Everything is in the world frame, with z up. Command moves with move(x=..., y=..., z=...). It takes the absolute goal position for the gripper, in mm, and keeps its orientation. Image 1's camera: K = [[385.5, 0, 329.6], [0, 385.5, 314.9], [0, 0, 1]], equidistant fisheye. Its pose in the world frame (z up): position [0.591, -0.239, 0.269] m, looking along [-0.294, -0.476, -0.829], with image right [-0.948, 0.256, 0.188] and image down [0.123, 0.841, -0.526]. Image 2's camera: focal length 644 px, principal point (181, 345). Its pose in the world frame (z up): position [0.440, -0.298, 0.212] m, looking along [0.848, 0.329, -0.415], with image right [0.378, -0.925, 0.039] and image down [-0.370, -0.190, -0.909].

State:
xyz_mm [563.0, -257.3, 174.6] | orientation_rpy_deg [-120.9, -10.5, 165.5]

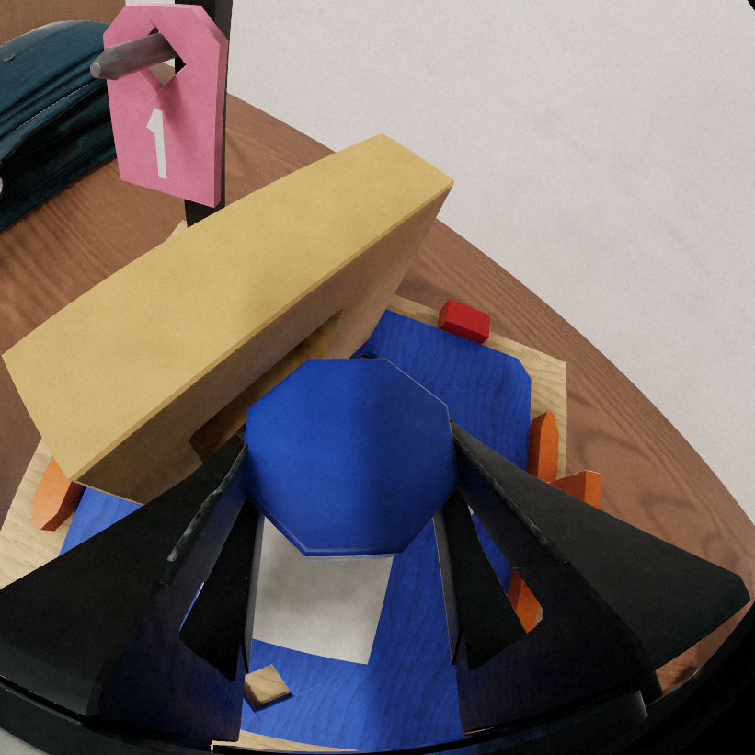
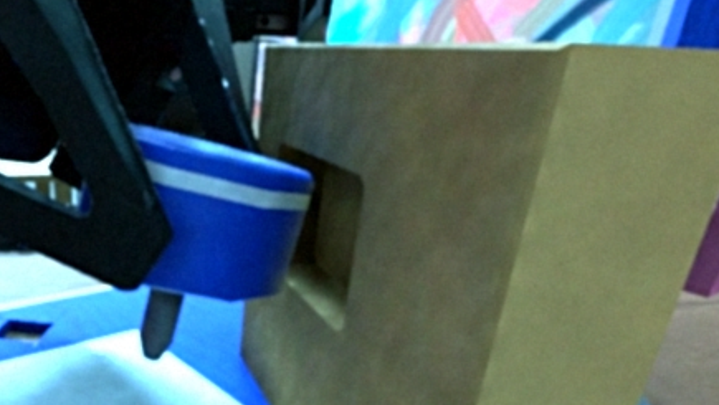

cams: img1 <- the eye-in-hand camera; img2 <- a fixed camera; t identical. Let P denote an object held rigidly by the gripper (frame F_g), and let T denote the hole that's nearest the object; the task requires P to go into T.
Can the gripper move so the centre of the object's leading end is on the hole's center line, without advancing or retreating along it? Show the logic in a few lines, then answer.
Now at [563.0, -257.3, 174.6]
Move by [0.0, 0.0, 0.3]
x: 563.0 + 0.0 = 563.0
y: -257.3 + 0.0 = -257.3
z: 174.6 + 0.3 = 174.9
So: move(x=563.0, y=-257.3, z=174.9)

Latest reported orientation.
[-120.9, -10.5, 165.5]
